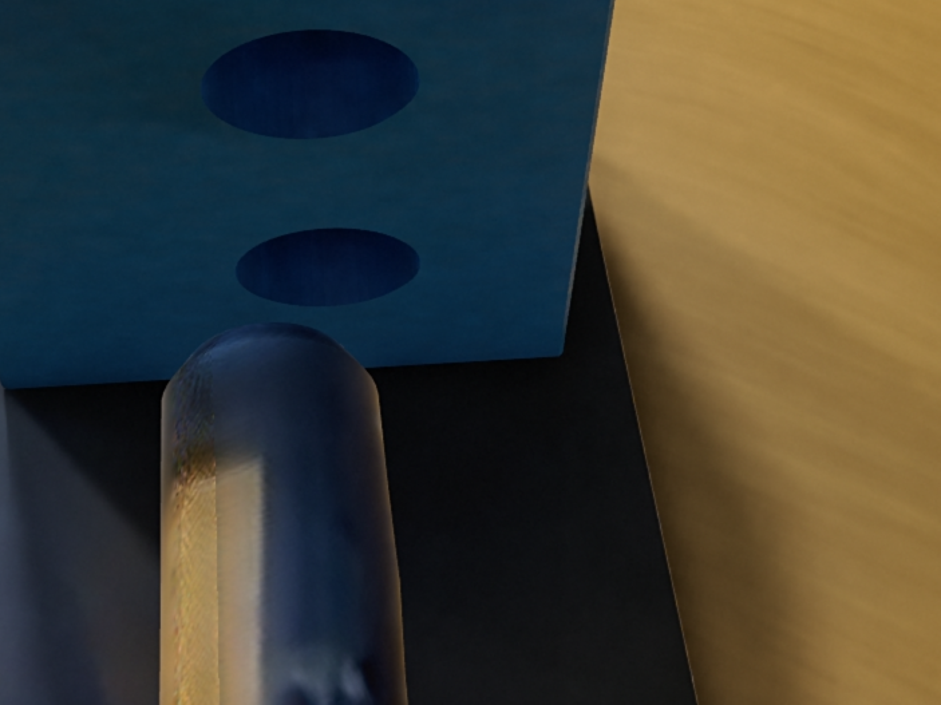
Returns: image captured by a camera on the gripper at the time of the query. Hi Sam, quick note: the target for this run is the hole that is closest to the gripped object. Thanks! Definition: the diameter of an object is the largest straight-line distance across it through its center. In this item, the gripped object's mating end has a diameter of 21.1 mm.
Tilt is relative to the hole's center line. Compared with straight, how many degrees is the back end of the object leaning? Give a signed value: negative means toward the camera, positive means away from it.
-16°
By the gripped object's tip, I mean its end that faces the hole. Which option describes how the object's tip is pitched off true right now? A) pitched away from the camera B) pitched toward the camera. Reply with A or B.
A
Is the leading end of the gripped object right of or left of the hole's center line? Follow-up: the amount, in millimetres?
left, 5.4 mm
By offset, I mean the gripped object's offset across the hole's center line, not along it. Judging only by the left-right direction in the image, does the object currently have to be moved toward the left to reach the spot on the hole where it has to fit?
No
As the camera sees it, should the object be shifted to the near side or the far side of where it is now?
the near side
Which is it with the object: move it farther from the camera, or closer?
Move it closer to the camera, 3.1 mm.
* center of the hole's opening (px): (310, 86)
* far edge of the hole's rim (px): (311, 139)
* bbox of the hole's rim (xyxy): [200, 29, 419, 138]
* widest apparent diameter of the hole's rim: 219 px
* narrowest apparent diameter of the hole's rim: 109 px
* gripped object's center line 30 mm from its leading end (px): (280, 650)
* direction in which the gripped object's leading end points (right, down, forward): [-0.04, -0.69, 0.73]
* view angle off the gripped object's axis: 52°
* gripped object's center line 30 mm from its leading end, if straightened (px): (280, 687)
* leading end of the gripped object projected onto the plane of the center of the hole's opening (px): (259, 103)
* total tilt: 16°
